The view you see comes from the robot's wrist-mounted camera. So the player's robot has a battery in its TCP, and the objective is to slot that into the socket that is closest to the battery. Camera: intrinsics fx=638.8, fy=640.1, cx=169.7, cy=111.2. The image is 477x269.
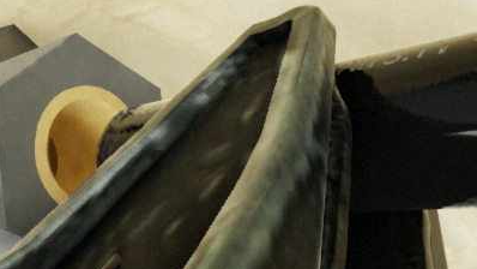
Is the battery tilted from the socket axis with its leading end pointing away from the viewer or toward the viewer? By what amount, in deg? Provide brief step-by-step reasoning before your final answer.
If it were straight, the battery would be seen about 39° from end-on
It's seen about 39° from end-on
Its back end leans 39 - 39 = 0°
=> 0°
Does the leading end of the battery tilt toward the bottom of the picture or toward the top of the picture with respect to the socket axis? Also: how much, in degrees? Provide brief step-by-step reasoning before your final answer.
Leading end at (135, 161)
50 mm back along its center line: (413, 131)
If it were straight, that would be at (414, 127)
The difference has a component of 3.9 px toward the bottom of the picture
At about 8.9 px/mm, that's 3.9 / 8.9 = 0.4 mm
Its back end leans asin(0.4 / 50) = 0° that way
=> 0°
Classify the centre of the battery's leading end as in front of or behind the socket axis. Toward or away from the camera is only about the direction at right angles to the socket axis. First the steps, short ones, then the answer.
Leading end at (135, 161), socket at (92, 150)
Gap along the axis ≈ 15.7 mm
Pushed straight in, it lands at (83, 167)
Its miss has a component of 11.4 px toward the viewer
Scale that way ≈ 4.34 px/mm
Offset = 11.4 / 4.34 = 2.6 mm
=> In front
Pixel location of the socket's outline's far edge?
(132, 145)
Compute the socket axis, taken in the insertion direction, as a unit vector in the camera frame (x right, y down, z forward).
[-0.67, 0.13, 0.73]
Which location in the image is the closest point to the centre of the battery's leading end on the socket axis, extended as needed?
(145, 142)
